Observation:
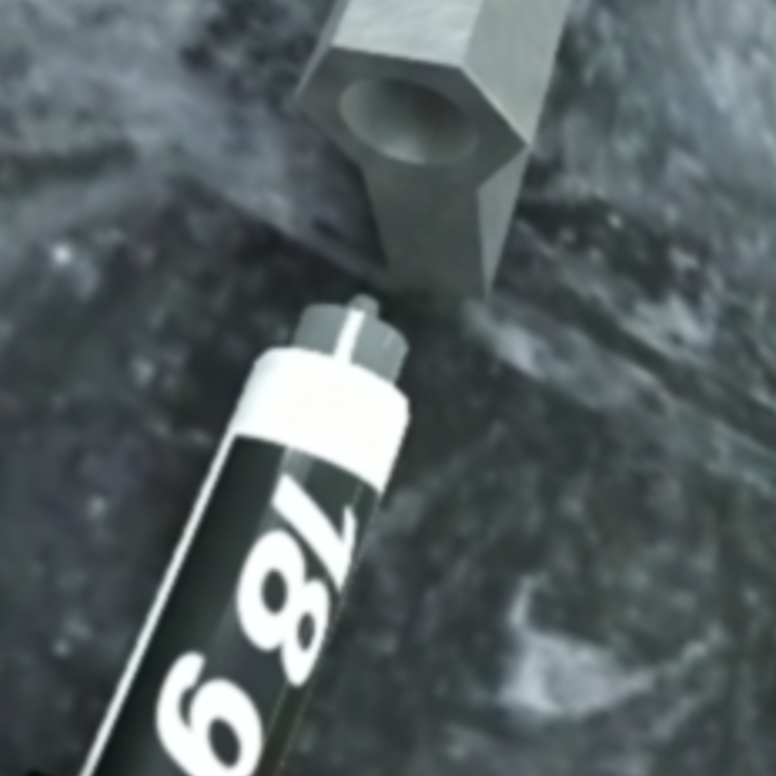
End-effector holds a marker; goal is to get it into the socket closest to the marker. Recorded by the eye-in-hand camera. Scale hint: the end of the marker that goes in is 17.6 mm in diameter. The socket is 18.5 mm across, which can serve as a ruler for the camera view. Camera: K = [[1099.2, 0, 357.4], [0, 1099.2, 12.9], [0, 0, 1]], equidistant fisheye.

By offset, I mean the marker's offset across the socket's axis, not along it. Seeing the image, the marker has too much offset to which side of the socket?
The right
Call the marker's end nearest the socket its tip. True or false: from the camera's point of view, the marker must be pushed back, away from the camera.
True
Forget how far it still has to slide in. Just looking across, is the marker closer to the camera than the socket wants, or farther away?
closer
